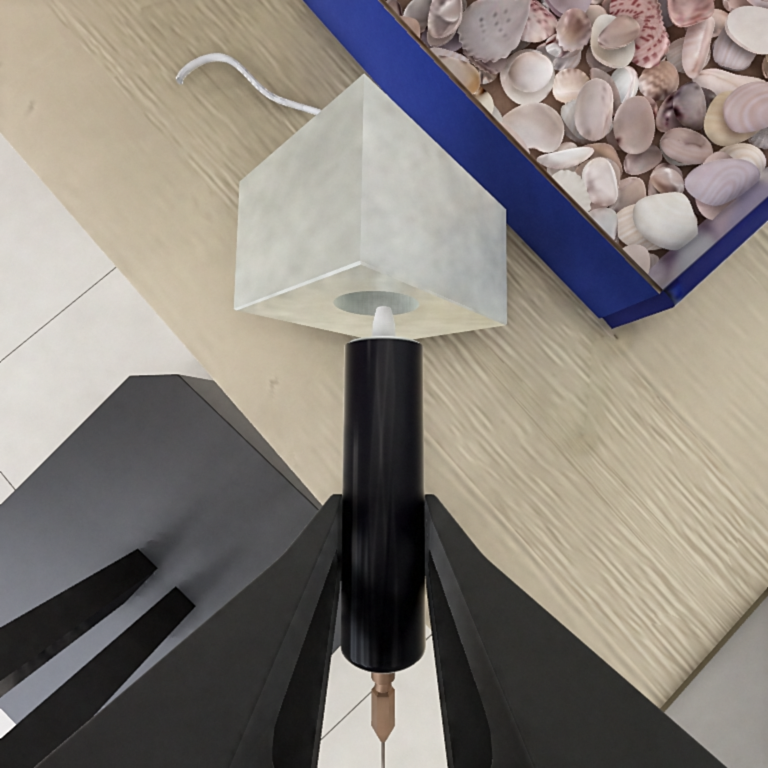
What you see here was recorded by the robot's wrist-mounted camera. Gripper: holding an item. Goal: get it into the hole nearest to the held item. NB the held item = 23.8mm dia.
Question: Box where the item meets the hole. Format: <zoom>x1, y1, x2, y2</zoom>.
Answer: <zoom>210, 240, 580, 610</zoom>
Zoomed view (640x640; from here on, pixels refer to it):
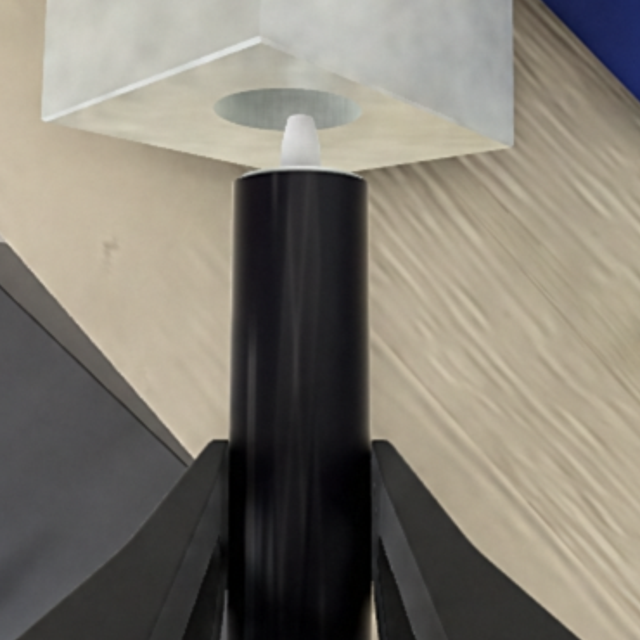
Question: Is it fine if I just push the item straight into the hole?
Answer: Not yet. Shift the item 0.2 cm left and 0.2 cm away from the camera. Then guide it straight in.
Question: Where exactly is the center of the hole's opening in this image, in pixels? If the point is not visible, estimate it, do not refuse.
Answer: (287, 112)
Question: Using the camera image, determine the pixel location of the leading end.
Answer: (300, 118)
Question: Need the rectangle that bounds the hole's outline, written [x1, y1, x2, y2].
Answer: [213, 88, 362, 131]
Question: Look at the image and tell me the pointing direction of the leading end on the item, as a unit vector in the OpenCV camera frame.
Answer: [0.00, -1.00, 0.10]
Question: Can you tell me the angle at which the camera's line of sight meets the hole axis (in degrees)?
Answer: 74 degrees
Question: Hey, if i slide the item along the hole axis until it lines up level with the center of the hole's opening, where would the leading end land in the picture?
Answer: (300, 109)
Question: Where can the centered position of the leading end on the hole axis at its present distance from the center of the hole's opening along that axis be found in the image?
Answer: (287, 121)
